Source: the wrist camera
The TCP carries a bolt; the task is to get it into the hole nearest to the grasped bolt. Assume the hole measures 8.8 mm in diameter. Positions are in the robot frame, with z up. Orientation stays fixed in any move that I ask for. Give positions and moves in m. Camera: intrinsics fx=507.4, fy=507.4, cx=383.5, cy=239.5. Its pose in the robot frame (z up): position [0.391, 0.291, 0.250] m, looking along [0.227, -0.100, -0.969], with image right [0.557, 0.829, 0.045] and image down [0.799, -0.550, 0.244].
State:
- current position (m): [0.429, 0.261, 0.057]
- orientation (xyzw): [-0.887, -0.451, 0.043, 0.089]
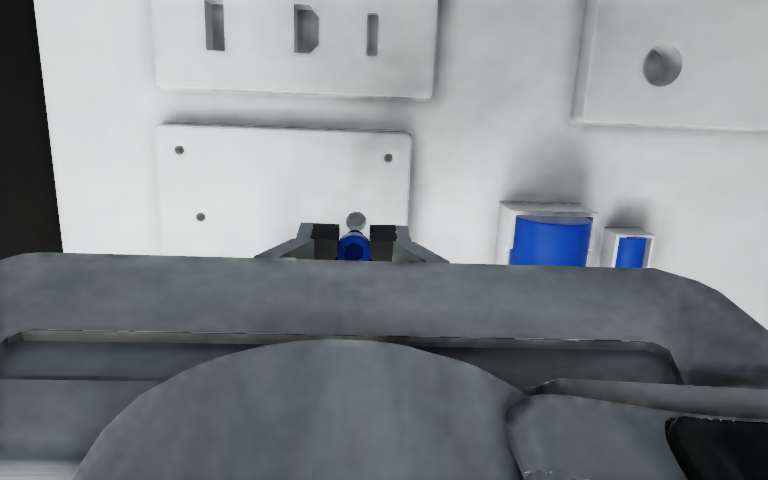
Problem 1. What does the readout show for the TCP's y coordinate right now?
0.261
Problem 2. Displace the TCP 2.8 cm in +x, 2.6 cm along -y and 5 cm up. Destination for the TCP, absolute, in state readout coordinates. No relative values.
[0.457, 0.235, 0.107]
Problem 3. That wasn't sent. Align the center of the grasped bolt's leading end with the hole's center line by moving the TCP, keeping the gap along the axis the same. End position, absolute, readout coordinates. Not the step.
[0.426, 0.264, 0.057]
